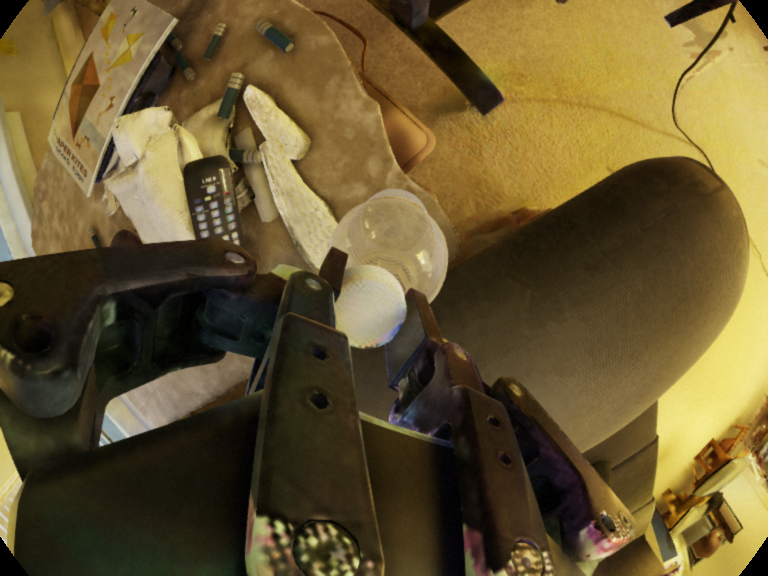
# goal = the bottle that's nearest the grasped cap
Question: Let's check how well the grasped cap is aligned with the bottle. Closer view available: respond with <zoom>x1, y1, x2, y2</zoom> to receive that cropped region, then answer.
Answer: <zoom>300, 220, 460, 380</zoom>
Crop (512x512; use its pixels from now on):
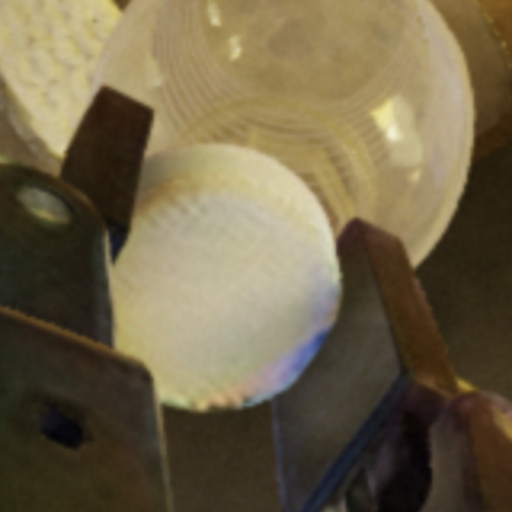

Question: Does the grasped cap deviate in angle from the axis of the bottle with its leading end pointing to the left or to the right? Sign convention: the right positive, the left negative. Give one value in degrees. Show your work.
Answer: Leading end at (208, 262)
10 mm back along its center line: (208, 301)
If it were straight, that would be at (197, 300)
The difference has a component of 10.9 px to the right
At about 9.39 px/mm, that's 10.9 / 9.39 = 1.2 mm
Its tail end leans asin(1.2 / 10) = 7° that way, so its leading end points to the left
So: -7
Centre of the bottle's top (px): (259, 234)
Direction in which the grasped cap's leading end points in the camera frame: [-0.05, -0.38, 0.92]
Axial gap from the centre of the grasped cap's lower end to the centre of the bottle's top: 9.7 mm
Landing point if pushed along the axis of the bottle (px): (217, 230)
